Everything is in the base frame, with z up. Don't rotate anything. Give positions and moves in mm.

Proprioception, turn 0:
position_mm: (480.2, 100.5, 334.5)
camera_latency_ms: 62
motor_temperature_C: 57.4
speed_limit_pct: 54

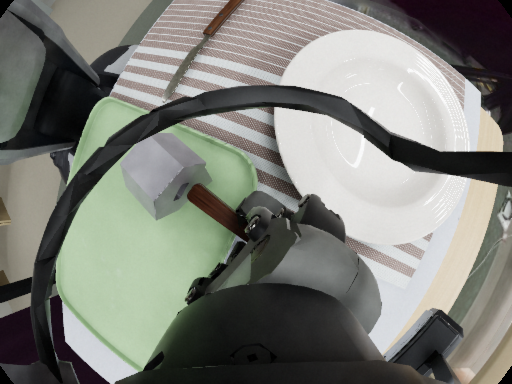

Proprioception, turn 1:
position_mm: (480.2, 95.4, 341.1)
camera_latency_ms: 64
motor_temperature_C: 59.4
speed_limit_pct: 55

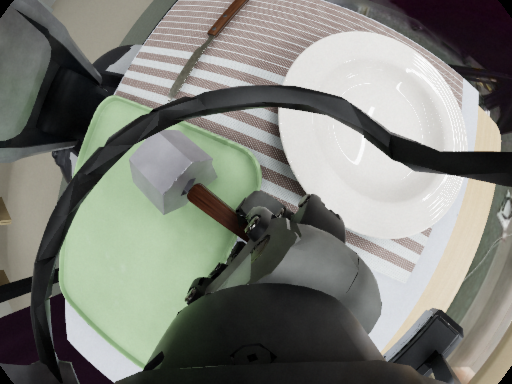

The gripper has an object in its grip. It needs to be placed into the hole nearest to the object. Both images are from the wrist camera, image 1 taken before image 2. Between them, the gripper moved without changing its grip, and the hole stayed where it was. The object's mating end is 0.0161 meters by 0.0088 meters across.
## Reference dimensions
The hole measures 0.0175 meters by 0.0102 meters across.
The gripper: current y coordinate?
95.4
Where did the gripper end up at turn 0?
(480.2, 100.5, 334.5)
